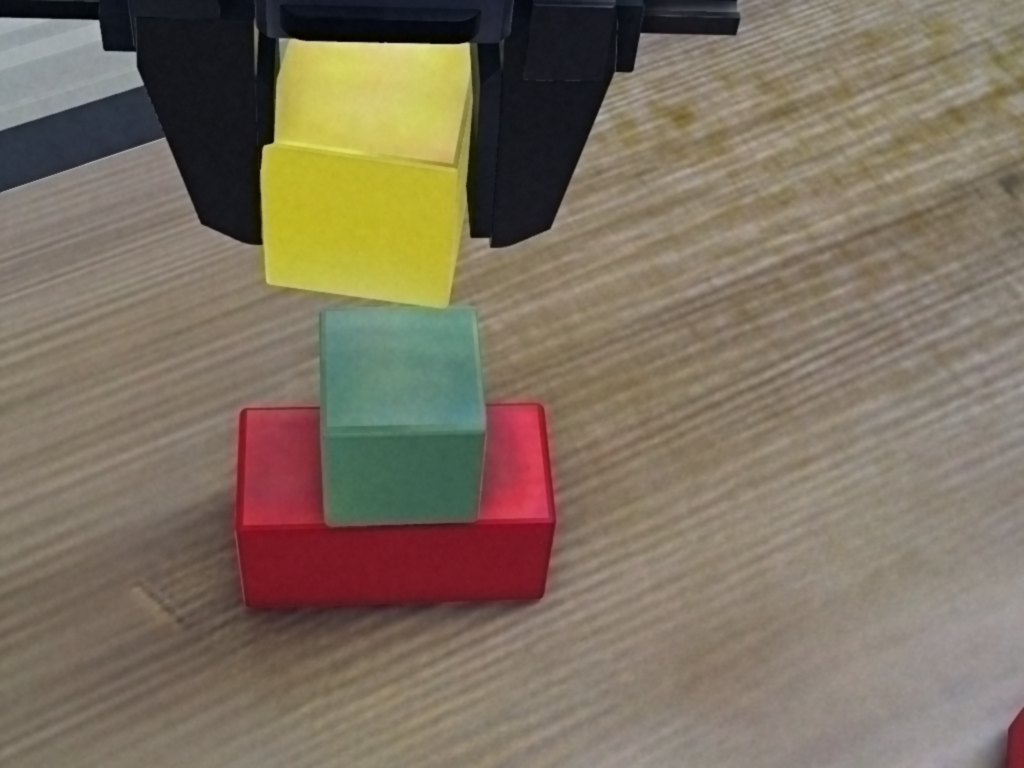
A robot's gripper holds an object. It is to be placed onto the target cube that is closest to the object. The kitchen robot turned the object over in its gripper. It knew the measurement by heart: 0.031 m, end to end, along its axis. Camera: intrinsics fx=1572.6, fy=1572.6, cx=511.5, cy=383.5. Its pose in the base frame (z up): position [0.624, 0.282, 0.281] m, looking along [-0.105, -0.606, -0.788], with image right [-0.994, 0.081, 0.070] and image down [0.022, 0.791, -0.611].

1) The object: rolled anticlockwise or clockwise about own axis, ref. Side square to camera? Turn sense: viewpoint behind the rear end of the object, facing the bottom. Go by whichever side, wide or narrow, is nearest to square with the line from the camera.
clockwise
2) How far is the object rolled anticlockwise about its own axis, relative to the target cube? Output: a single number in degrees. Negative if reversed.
-11
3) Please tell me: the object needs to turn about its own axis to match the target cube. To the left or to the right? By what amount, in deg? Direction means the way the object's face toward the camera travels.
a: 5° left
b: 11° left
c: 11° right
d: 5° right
c
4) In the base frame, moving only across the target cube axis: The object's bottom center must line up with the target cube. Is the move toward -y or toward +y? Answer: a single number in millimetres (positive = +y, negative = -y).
+1.1
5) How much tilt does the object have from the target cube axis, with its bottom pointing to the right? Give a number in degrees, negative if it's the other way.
-1
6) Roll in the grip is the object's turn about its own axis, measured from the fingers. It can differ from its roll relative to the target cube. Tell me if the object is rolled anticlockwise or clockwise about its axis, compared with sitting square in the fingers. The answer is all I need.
clockwise
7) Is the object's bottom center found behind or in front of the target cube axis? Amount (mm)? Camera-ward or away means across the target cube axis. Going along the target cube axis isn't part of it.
behind, 0.9 mm
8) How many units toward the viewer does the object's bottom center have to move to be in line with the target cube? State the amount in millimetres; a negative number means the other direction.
+0.9
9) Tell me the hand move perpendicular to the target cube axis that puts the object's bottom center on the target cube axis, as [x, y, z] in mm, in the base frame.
[-5.3, 1.1, 0.0]
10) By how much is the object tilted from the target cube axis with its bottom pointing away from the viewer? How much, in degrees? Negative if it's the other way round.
0
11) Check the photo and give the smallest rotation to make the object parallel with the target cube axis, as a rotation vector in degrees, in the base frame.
[0, 1, 0]
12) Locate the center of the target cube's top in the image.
x=401, y=365
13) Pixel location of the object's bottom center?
x=371, y=232
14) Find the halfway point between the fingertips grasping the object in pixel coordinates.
x=373, y=193
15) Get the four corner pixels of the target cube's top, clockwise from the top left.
x=318, y=304, x=477, y=301, x=488, y=430, x=319, y=434
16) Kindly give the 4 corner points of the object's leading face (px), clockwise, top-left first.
x=300, y=158, x=470, y=182, x=447, y=311, x=264, y=286
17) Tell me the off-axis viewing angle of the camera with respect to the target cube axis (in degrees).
38°
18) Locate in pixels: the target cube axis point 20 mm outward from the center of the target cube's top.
x=403, y=291
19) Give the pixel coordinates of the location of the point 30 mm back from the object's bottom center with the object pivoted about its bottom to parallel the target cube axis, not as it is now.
x=371, y=91
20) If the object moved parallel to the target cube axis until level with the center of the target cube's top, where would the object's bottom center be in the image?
x=371, y=361
